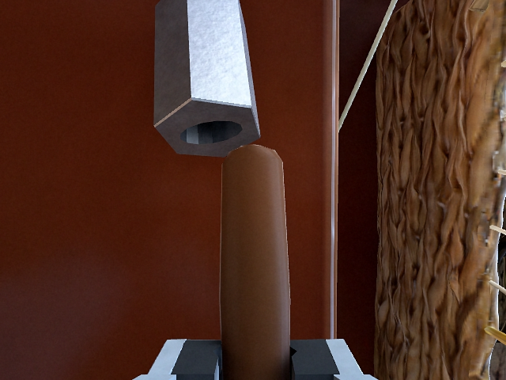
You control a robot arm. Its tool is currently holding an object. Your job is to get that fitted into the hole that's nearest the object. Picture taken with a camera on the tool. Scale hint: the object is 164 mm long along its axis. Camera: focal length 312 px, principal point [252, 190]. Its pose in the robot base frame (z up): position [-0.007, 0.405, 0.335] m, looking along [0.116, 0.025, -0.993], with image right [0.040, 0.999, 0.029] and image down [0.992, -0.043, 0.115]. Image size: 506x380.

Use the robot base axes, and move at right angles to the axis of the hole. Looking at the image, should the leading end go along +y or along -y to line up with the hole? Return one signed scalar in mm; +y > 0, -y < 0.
-11.2
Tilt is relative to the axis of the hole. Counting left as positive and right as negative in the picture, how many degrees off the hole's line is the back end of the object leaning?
4.9°
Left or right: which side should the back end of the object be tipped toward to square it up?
Right
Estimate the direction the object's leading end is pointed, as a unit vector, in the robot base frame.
[-0.97, 0.03, -0.23]
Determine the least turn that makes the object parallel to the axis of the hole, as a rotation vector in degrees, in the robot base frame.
[-2, -16, 5]
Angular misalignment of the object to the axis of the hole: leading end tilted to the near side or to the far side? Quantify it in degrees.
15.8° to the near side
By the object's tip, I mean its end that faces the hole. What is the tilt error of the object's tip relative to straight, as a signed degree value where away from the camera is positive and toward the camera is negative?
-15.8°
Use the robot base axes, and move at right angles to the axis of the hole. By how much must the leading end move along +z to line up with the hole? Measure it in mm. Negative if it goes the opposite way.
-4.1
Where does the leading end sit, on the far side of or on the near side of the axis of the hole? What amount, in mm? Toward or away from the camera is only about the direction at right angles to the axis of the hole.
5.1 mm to the near side
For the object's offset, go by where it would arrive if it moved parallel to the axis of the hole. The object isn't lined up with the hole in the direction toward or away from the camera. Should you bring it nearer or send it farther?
Farther
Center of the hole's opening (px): [210, 133]
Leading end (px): [251, 149]
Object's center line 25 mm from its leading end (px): [253, 242]
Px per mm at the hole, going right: 3.4
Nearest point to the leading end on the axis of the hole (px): [212, 161]
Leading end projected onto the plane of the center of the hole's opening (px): [247, 119]
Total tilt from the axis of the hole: 16.5°
